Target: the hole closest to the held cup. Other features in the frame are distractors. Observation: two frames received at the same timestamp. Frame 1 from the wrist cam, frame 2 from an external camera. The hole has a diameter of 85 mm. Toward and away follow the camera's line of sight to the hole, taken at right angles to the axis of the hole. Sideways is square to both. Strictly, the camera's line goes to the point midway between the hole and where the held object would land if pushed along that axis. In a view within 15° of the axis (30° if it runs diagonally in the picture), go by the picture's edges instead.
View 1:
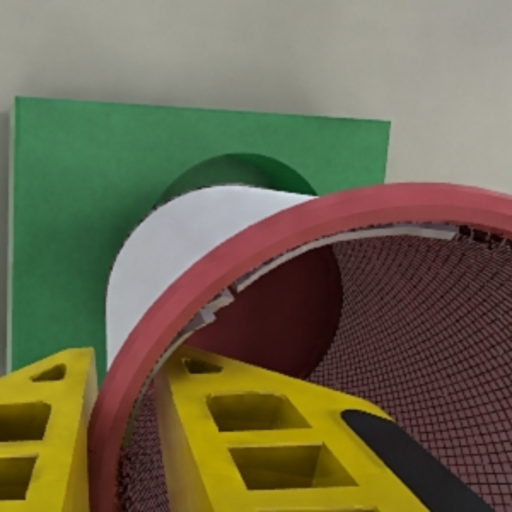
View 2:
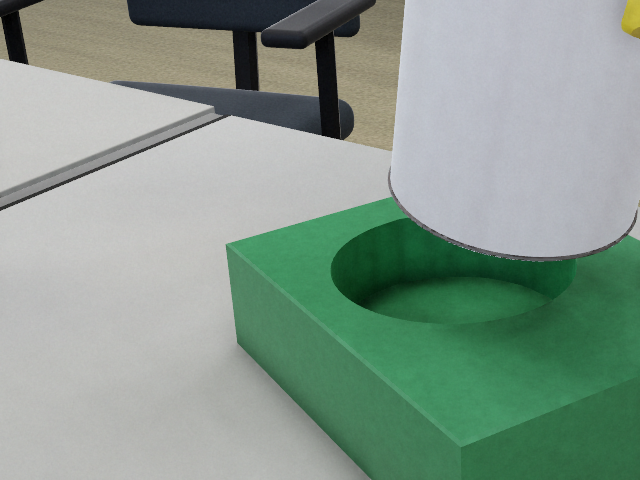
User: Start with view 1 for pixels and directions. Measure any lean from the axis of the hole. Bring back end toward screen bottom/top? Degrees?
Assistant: Toward screen top, 7°

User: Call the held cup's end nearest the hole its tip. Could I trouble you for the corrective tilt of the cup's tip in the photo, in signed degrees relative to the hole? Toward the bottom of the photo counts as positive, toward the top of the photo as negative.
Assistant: +7°

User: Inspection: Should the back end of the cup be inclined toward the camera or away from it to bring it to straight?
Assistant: The back end should be inclined 9° away from the camera.

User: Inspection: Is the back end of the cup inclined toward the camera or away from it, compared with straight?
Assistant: The back end is inclined 9° toward the camera.

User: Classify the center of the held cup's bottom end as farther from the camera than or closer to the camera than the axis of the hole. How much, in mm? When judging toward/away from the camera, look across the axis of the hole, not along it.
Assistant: 16.1 mm closer

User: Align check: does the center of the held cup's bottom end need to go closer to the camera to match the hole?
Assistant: No
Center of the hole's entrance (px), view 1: (239, 260)
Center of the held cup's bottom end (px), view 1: (223, 302)
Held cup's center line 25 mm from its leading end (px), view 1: (245, 328)
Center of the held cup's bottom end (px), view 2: (510, 194)
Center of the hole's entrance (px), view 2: (452, 262)
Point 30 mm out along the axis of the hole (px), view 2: (450, 182)
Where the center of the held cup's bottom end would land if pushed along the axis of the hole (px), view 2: (510, 278)
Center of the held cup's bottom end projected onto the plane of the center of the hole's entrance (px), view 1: (188, 283)
